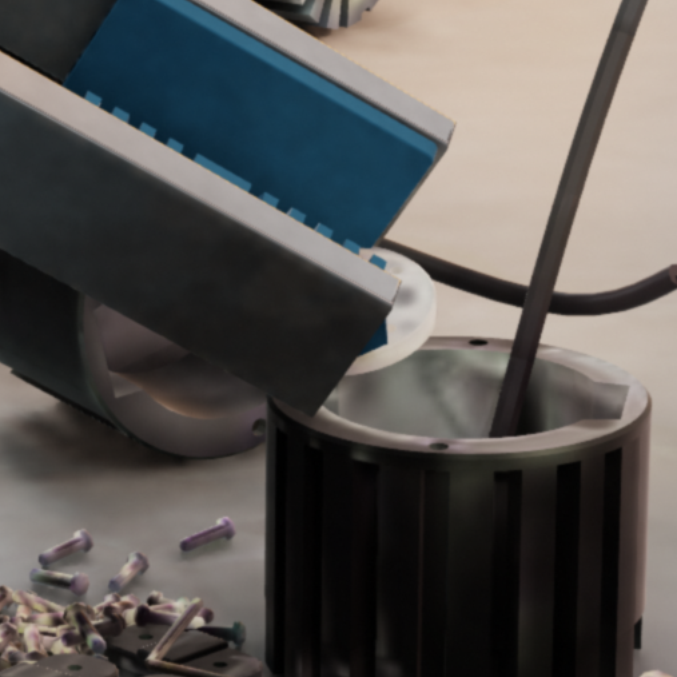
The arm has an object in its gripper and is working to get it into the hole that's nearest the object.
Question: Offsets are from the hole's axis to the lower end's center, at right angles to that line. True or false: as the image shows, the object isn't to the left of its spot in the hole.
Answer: False

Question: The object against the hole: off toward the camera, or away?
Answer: away

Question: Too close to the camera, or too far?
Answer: Too far.

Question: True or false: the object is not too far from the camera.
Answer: False

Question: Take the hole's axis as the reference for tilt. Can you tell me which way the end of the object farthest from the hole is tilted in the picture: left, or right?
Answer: Left

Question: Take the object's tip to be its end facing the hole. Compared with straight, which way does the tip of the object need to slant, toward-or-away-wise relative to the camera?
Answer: Toward the camera

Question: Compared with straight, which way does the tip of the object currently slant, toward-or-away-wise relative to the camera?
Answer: Away from the camera
